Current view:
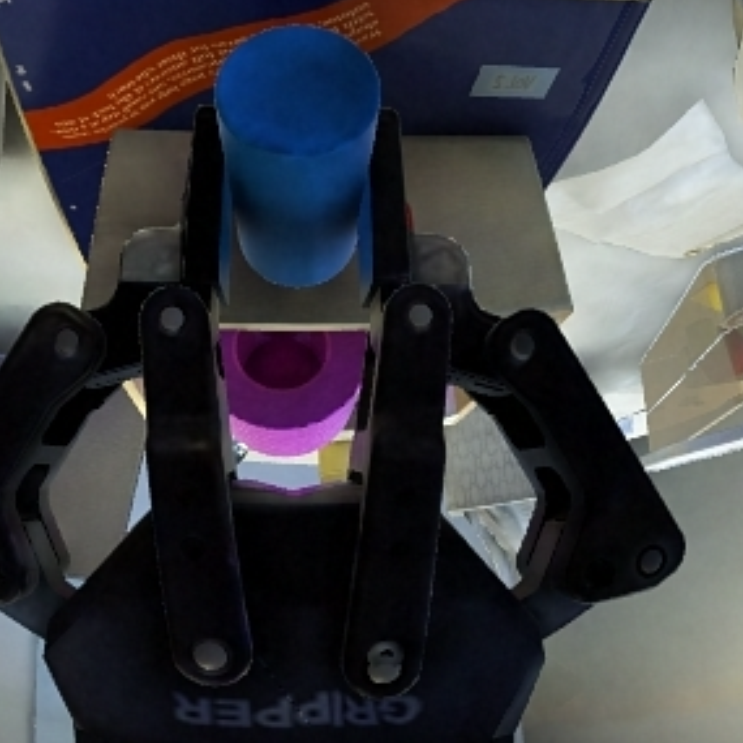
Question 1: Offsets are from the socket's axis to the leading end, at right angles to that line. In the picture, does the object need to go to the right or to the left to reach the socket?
It needs to go to the left.
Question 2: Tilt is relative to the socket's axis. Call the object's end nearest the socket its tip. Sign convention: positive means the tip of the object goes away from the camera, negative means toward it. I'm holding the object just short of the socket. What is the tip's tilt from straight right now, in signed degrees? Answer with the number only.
3
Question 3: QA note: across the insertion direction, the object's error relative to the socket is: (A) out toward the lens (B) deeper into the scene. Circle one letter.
B
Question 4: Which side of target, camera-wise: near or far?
Far.
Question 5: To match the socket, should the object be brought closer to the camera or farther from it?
Closer
